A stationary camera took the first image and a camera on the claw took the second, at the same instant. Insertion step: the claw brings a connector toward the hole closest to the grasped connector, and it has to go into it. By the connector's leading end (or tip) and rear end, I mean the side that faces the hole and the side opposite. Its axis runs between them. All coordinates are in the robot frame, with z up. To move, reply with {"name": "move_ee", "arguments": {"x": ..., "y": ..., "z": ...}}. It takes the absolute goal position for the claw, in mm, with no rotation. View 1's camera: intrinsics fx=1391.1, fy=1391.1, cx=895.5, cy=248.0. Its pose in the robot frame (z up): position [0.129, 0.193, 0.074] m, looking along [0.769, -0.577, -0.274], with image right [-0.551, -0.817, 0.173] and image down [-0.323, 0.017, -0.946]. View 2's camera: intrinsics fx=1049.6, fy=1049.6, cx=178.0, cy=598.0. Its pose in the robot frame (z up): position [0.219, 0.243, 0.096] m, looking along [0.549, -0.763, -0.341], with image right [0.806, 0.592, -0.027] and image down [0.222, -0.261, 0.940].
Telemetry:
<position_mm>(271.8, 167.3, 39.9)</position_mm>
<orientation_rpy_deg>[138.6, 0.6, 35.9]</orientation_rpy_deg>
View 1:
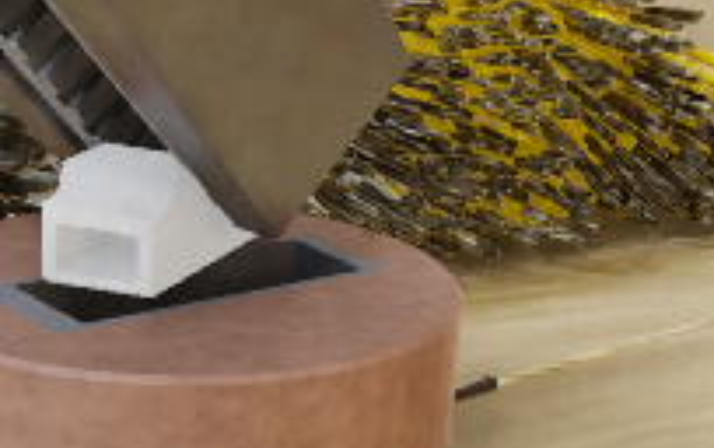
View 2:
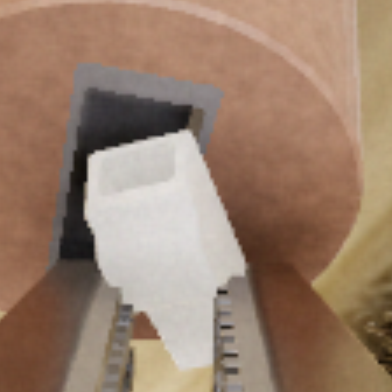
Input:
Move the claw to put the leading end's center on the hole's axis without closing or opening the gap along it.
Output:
{"name": "move_ee", "arguments": {"x": 264.8, "y": 166.4, "z": 39.9}}
